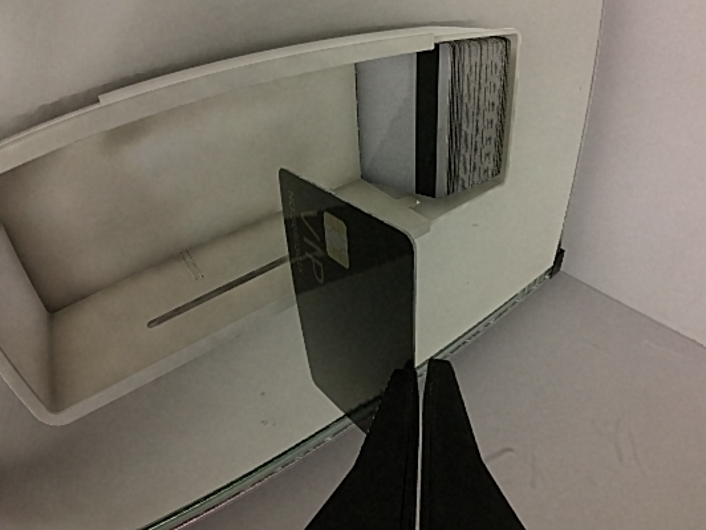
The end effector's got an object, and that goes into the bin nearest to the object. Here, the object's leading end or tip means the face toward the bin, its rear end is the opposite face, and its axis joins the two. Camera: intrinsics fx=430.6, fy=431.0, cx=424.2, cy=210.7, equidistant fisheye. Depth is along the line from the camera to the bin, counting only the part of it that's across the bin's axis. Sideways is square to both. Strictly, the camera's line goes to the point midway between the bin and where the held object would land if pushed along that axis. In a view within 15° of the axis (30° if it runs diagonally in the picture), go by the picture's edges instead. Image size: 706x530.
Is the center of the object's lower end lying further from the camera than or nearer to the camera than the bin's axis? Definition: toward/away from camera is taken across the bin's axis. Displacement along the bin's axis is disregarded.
Nearer
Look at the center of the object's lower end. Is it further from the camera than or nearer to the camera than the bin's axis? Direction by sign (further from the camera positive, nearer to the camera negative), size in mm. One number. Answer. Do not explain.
-4.6
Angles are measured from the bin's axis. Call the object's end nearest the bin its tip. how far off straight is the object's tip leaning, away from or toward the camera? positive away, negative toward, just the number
+2°
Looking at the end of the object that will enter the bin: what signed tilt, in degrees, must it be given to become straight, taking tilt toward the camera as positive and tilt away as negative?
2°
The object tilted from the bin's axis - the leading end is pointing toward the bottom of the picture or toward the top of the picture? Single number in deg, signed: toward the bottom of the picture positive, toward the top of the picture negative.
2
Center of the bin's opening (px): (315, 183)
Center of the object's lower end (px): (296, 292)
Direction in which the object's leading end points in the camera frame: [-0.71, -0.32, 0.63]
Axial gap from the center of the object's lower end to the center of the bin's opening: 32.7 mm
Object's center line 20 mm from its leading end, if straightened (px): (331, 327)
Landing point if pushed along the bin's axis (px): (252, 247)
